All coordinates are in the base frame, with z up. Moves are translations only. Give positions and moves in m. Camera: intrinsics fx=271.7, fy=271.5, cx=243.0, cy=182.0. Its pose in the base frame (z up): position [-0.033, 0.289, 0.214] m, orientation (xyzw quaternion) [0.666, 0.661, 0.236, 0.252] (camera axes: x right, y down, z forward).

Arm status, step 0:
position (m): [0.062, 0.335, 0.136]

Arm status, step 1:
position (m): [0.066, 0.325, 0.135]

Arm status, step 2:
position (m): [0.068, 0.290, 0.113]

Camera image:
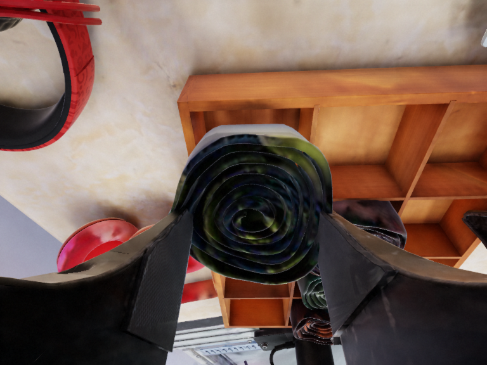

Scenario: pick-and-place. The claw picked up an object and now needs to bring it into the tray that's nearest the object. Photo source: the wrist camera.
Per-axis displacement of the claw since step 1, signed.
[0.002, -0.035, -0.022]
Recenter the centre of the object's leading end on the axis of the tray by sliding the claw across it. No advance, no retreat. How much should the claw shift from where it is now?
[-0.006, 0.000, 0.000]
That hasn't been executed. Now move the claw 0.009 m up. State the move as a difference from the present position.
[0.000, 0.000, 0.009]
